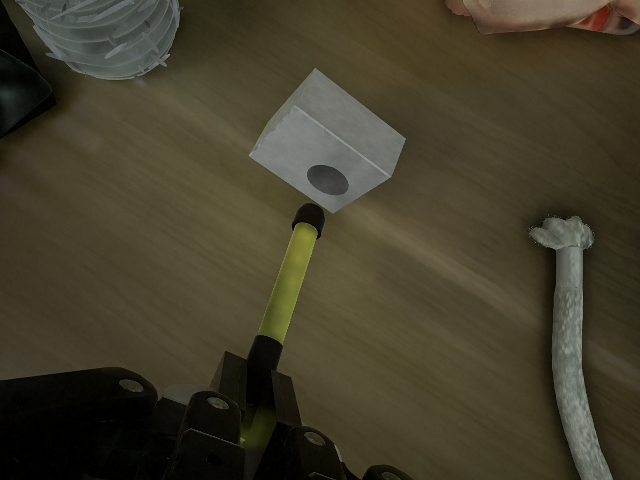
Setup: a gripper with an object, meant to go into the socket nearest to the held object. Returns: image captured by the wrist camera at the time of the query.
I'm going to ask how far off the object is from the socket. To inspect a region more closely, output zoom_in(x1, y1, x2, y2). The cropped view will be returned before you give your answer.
zoom_in(210, 120, 460, 370)
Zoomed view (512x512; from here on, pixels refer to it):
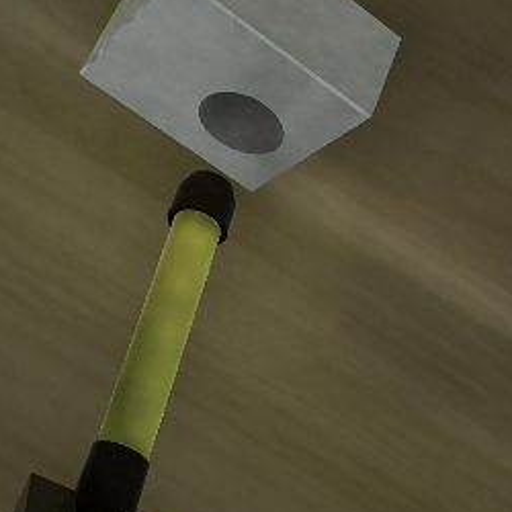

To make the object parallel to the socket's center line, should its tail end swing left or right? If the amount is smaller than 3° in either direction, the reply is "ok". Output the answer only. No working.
ok

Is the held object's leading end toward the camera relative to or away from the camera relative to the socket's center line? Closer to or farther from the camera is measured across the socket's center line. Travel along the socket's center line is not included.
toward

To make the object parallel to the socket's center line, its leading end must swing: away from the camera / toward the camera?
toward

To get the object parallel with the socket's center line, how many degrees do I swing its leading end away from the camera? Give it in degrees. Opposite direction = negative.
-4
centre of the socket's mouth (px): (241, 123)
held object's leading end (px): (210, 188)
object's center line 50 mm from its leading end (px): (106, 422)
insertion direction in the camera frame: [0.35, -0.80, 0.48]
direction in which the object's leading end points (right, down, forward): [0.32, -0.77, 0.55]
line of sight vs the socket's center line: 55°
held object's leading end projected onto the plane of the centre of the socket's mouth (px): (244, 114)
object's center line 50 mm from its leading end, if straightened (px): (100, 428)
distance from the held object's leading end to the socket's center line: 3.3 mm
